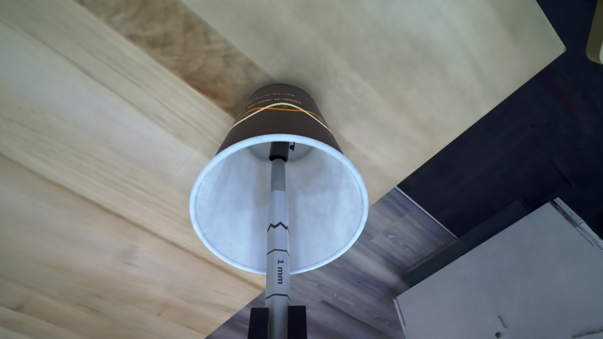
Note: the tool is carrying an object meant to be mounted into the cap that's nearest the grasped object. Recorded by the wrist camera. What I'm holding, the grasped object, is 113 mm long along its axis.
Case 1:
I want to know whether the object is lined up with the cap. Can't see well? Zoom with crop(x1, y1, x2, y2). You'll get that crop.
crop(230, 130, 330, 230)
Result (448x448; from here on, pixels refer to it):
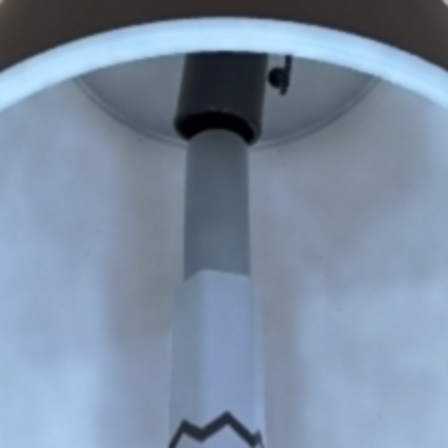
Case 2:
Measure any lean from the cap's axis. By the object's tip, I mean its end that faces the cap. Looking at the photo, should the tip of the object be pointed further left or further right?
It should be pointed further right.
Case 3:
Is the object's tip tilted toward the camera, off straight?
No.
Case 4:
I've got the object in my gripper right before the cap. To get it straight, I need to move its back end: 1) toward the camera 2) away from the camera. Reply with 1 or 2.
2
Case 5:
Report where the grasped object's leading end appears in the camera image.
(217, 153)
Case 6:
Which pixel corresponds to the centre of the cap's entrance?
(217, 131)
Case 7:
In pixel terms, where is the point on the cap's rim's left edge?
(179, 126)
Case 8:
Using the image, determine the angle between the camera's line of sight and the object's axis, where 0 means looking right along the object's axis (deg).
43
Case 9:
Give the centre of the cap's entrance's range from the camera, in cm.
21.2 cm
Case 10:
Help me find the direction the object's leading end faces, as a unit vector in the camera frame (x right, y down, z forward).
[-0.05, -0.70, 0.71]
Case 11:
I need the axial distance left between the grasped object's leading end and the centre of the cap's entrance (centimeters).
0.31
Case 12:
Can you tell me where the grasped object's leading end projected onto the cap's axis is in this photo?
(214, 151)
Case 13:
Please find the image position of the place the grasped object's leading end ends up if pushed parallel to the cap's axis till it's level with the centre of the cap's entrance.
(219, 133)
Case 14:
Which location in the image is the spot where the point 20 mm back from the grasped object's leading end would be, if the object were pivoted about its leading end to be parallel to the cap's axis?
(200, 287)
